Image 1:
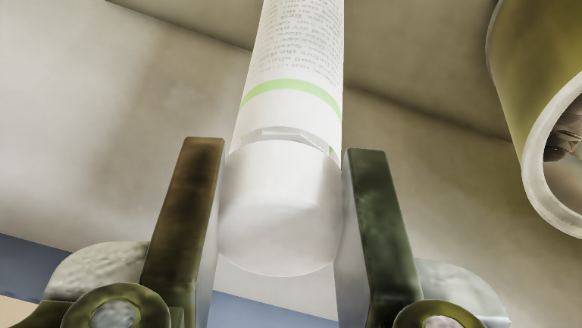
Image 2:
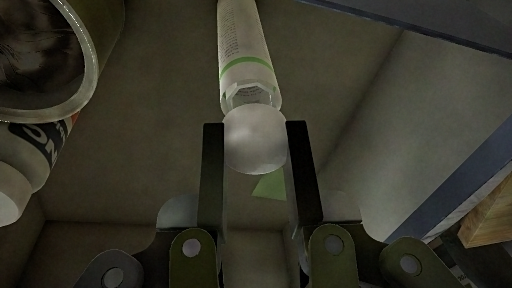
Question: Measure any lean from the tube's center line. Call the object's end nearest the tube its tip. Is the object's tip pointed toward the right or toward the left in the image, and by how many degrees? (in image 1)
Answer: Toward the left, 2°
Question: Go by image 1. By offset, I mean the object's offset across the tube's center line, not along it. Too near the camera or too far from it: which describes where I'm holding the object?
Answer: Too near the camera.
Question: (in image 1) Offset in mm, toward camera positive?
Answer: 4.4 mm
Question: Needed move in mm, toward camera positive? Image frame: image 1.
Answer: -4.4 mm
